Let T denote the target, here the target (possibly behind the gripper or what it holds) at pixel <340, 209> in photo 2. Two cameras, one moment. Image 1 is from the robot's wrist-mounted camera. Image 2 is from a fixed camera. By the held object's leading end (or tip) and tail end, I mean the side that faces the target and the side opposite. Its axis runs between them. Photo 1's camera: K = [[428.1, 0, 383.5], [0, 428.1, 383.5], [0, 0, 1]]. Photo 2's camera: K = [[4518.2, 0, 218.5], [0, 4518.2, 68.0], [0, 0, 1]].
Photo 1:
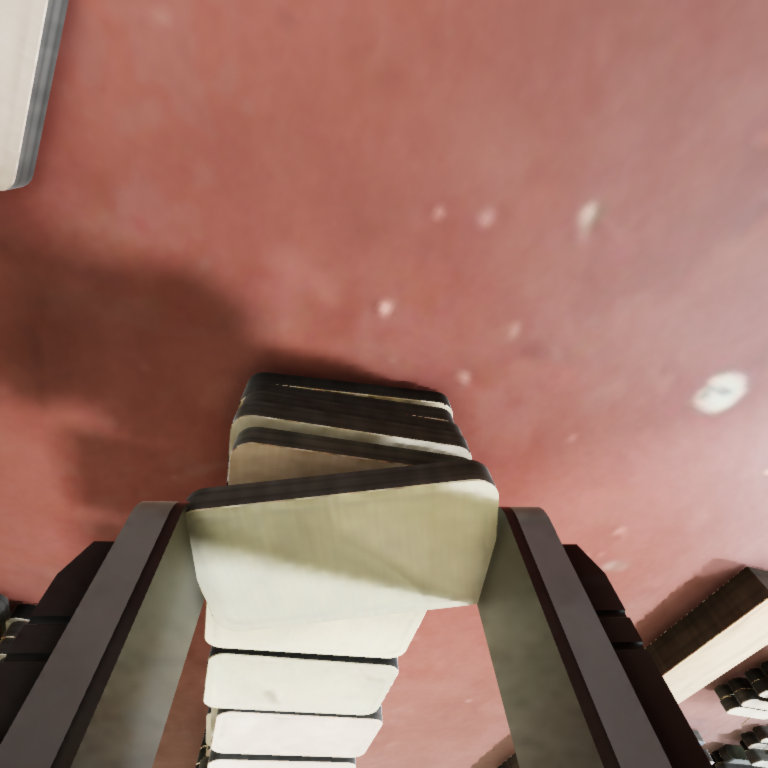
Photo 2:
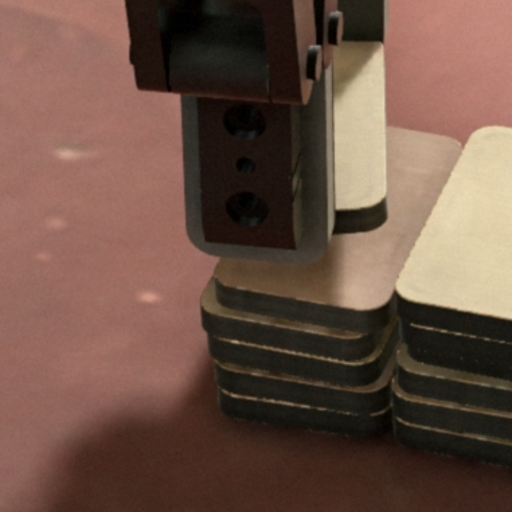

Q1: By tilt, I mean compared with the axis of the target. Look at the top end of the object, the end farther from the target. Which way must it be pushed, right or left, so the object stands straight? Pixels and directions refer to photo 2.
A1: Right
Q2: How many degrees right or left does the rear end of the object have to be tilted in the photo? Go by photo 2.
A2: 4° right.
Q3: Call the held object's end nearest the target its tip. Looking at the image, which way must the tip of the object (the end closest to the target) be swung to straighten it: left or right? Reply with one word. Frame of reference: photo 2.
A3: left
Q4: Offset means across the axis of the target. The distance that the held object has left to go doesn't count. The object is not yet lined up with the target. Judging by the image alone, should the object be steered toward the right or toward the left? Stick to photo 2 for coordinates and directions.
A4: Toward the right
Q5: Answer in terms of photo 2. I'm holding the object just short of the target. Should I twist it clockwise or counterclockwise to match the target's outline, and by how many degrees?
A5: Clockwise, 18 degrees.
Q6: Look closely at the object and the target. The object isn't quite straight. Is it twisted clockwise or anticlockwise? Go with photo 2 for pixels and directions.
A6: anticlockwise
